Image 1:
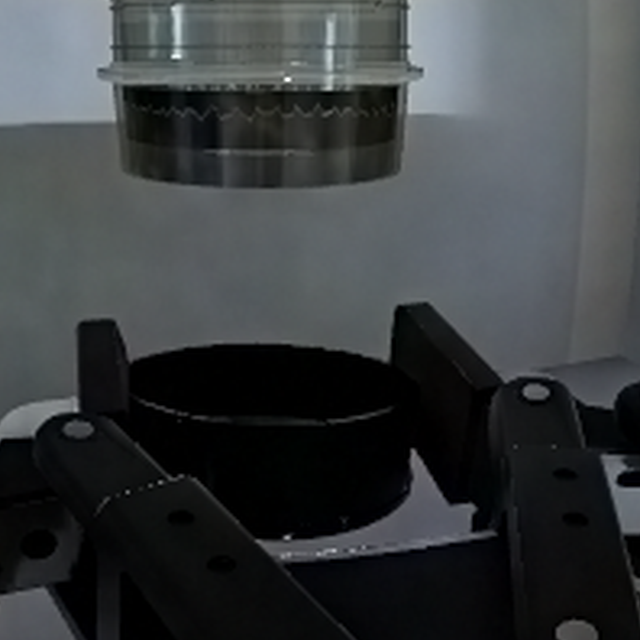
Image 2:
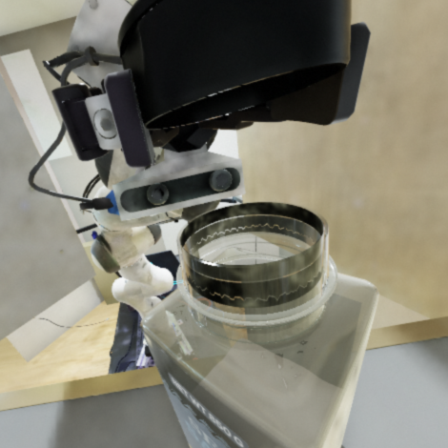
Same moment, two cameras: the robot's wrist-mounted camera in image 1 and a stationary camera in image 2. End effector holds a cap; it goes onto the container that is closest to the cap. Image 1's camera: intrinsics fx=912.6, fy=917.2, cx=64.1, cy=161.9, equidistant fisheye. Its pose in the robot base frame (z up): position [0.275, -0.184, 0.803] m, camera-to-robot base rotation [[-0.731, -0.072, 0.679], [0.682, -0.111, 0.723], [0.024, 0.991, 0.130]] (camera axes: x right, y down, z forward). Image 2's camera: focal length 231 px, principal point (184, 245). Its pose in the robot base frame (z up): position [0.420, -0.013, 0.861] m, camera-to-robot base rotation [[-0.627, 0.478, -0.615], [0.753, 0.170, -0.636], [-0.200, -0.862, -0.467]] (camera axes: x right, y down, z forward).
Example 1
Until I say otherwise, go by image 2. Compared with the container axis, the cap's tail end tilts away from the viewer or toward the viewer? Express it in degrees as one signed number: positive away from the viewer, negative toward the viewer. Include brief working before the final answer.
If it were straight, the cap would be seen about 91° from end-on
It's seen about 96° from end-on
Its tail end leans 96 - 91 = 5° away from the viewer, so its leading end points toward the viewer
So: 5
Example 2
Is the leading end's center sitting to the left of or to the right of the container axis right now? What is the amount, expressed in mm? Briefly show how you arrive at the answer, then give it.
Leading end at (232, 104), container at (245, 226)
Gap along the axis ≈ 36.7 mm
Pushed straight on, it lands at (243, 220)
Its miss has a component of 1.8 px to the left
Scale that way ≈ 2.94 px/mm
Offset = 1.8 / 2.94 = 0.6 mm
So: Left, 0.6 mm
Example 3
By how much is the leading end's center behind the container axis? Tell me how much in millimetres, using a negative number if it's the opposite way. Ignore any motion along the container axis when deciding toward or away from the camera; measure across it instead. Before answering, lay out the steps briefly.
Image 2: leading end at (232, 104), container at (245, 226)
Image 1: leading end at (267, 377), container at (260, 166)
Let g be the gap along the axis, d the offset away from image 2's camera, and s the offset to the right in image 2
s ≈ -0.6 mm
In image 2 it looks 35.2 mm out along the axis: 0.9 g + 0.43 d = 35.2
In image 1 it looks 1.9 mm across the axis (right is positive): 0.5 d + 0.87 s = 1.9
Solving: g = 36.8 mm, d = 4.8 mm
So: 4.8
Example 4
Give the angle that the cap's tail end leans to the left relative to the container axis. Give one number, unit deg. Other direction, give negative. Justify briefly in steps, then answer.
Leading end at (232, 104)
10 mm back along its center line: (226, 62)
If it were straight, that would be at (228, 61)
The difference has a component of 2.2 px to the left
At about 3.91 px/mm, that's 2.2 / 3.91 = 0.6 mm
Its tail end leans asin(0.6 / 10) = 3° that way, so its leading end points to the right
So: 3
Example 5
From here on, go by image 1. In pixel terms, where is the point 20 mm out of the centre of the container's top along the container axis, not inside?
(259, 279)
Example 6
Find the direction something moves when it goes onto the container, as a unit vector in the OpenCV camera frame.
[-0.02, -0.99, -0.13]
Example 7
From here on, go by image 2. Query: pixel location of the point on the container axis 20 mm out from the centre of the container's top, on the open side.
(240, 167)
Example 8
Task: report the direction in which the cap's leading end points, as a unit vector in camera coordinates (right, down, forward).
[0.24, 0.89, 0.38]
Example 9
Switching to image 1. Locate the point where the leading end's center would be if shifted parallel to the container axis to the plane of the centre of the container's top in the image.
(272, 170)
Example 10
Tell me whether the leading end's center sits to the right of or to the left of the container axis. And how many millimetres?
Right, 2.0 mm
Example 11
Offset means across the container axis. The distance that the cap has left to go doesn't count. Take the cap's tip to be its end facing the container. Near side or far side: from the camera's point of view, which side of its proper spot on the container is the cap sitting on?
Near side
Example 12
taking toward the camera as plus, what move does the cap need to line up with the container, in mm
-4.6 mm
